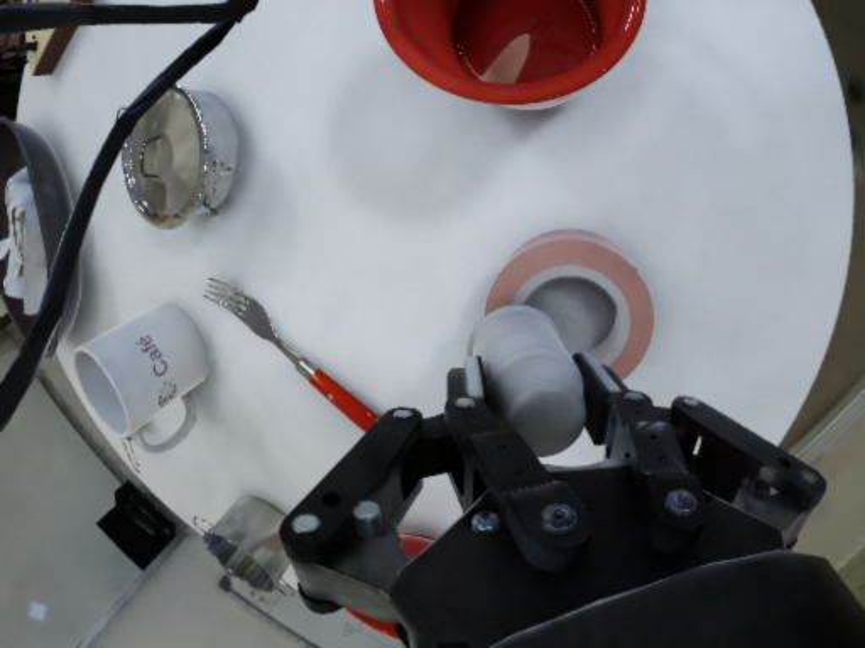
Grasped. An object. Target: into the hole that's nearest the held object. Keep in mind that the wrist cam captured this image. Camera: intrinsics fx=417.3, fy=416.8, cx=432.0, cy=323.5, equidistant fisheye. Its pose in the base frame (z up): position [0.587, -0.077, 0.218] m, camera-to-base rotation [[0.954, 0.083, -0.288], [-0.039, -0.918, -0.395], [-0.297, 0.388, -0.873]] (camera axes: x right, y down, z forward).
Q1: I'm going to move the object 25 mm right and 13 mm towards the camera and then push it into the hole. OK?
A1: No. Tilt the object's tail end 15° left and 8° away from the camera, pivoting on its leading end. Then make that move, and slide it straight in.

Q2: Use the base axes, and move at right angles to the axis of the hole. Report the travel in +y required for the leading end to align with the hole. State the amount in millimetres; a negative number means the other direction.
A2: 12

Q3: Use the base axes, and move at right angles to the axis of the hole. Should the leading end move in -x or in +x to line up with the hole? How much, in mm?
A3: +x, 25 mm

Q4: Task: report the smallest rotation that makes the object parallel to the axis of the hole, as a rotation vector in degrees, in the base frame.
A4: [7, -16, 0]

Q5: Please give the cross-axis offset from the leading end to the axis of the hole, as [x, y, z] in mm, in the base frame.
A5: [25.4, 11.6, 0.0]

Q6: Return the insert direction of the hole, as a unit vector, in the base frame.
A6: [0.00, 0.00, -1.00]

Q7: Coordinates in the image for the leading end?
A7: (514, 350)

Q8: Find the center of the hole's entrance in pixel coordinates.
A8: (569, 325)

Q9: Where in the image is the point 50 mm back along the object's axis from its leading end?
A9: (534, 396)

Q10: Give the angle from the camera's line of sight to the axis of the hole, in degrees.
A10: 23°

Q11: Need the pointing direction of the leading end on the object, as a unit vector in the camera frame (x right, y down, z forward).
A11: [0.03, -0.29, 0.96]

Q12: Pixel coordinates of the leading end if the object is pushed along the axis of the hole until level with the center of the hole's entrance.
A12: (517, 342)

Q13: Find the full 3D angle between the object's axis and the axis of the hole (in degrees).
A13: 17°
